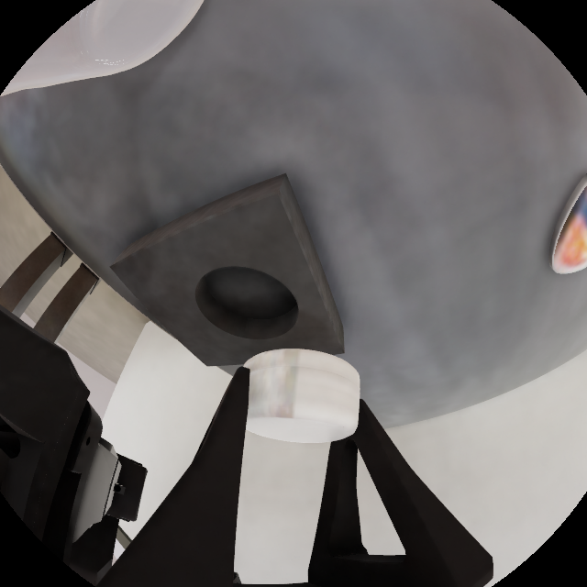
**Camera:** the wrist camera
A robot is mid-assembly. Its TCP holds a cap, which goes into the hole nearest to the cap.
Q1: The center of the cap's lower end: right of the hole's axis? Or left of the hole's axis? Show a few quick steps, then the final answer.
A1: Leading end at [300, 377], hole at [245, 308]
Gap along the axis ≈ 24.0 mm
Pushed straight in, it lands at [304, 325]
Its miss has a component of 61.9 px right
Scale that way ≈ 2.46 px/mm
Offset = 61.9 / 2.46 = 25.2 mm
Answer: Right

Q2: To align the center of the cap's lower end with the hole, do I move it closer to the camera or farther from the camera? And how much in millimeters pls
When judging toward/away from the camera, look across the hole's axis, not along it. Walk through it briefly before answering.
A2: Leading end at [300, 377], hole at [245, 308]
Gap along the axis ≈ 24.0 mm
Pushed straight in, it lands at [304, 325]
Its miss has a component of 6.8 px farther from the camera
Scale that way ≈ 1.54 px/mm
Offset = 6.8 / 1.54 = 4.4 mm
Answer: Closer, 4.4 mm

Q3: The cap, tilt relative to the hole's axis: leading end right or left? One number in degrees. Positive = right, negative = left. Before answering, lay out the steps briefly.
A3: Leading end at [300, 377]
20 mm back along its center line: [295, 431]
If it were straight, that would be at [296, 431]
The difference has a component of 0.9 px left
At about 3.07 px/mm, that's 0.9 / 3.07 = 0.3 mm
Its tail end leans asin(0.3 / 20) = 1° that way, so its leading end points right
Answer: 1

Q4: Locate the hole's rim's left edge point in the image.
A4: [195, 298]

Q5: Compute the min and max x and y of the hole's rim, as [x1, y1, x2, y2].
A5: [195, 266, 298, 339]

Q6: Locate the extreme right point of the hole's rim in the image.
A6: [297, 318]

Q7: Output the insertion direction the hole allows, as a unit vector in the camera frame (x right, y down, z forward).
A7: [0.09, -0.70, 0.71]

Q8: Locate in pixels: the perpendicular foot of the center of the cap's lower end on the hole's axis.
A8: [230, 360]
